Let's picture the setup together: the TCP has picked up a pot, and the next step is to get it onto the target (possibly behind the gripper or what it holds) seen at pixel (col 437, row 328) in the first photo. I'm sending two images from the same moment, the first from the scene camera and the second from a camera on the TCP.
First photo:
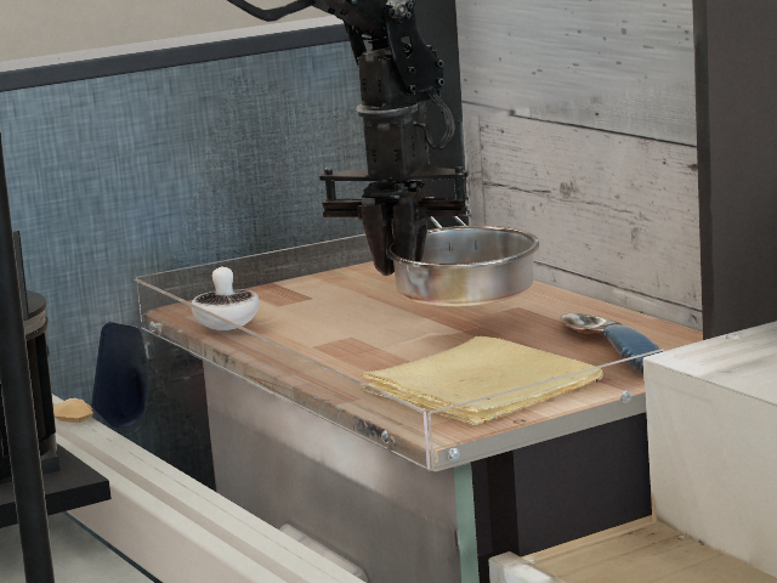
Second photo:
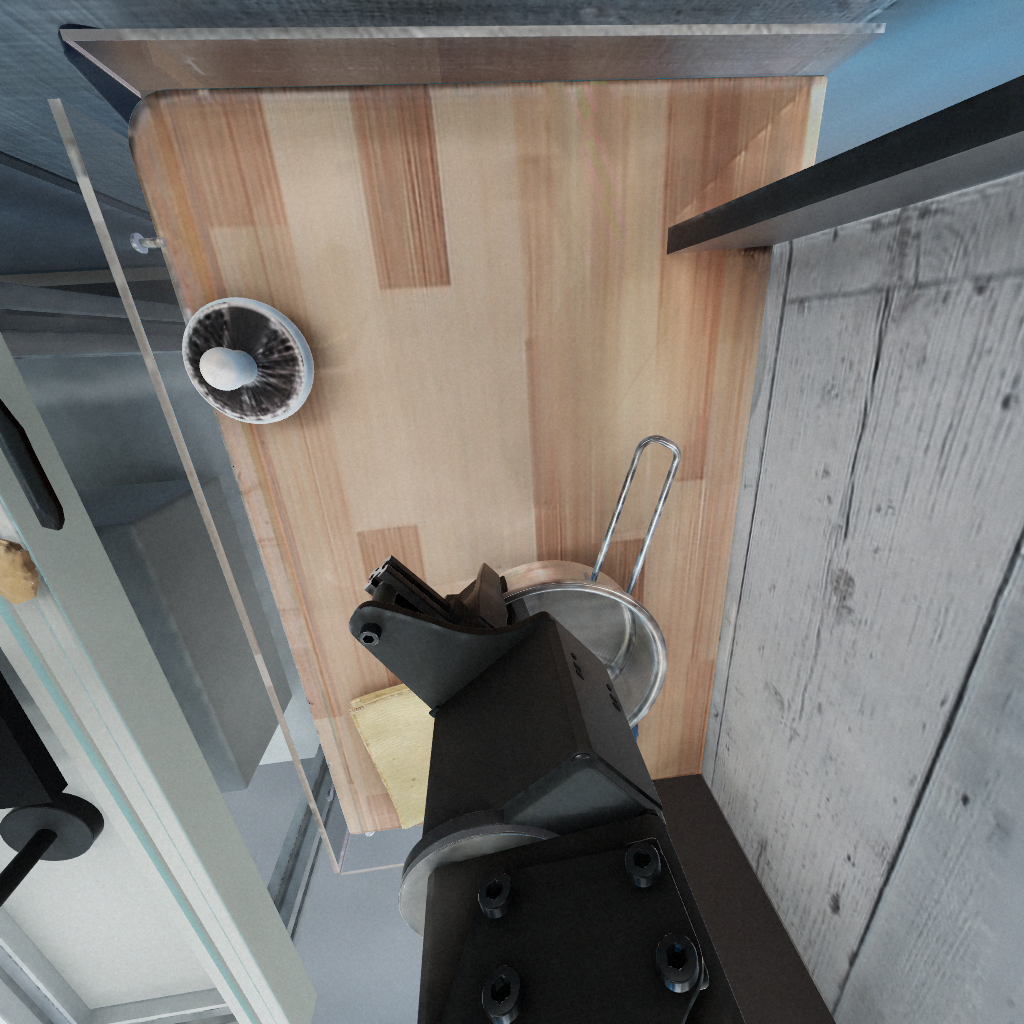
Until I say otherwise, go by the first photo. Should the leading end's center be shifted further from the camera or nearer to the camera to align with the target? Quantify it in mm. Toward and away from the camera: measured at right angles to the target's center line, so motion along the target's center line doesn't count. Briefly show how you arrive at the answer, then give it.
The first photo: leading end at (465, 288), target at (437, 328)
The second photo: leading end at (545, 636), target at (521, 557)
Let g be the gap along the axis, d the offset away from the first photo's camera, and s the offset to the right in the first photo
s ≈ 19.9 mm
In the first photo it looks 24.8 mm out along the axis: 0.96 g + 0.28 d = 24.8
In the second photo it looks 40.1 mm out along the axis: 0.47 g - 0.66 d + 0.58 s = 40.1
Solving: g = 31.8 mm, d = -20.6 mm
=> 20.6 mm further

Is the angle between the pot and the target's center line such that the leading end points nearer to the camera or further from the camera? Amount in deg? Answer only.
1 degree further

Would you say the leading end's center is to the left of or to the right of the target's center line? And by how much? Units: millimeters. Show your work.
Leading end at (465, 288), target at (437, 328)
Gap along the axis ≈ 31.8 mm
Pushed straight on, it lands at (468, 335)
Its miss has a component of 30.6 px to the right
Scale that way ≈ 1.53 px/mm
Offset = 30.6 / 1.53 = 20.0 mm
=> 20.0 mm right

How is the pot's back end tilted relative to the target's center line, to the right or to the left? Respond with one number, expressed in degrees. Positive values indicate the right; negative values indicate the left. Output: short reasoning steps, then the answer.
Leading end at (465, 288)
30 mm back along its center line: (462, 242)
If it were straight, that would be at (461, 242)
The difference has a component of 0.7 px to the right
At about 1.57 px/mm, that's 0.7 / 1.57 = 0.4 mm
Its back end leans asin(0.4 / 30) = 1° that way, so its leading end points to the left
=> +1
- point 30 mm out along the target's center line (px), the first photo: (433, 284)
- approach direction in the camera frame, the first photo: [0.08, 0.96, 0.26]
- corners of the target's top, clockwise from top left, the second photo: (109, 89), (831, 67), (720, 782), (345, 836)
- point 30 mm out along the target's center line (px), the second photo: (529, 586)
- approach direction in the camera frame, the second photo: [-0.10, -0.36, 0.93]
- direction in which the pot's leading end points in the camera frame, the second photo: [-0.10, -0.38, 0.92]
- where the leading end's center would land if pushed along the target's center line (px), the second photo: (535, 601)
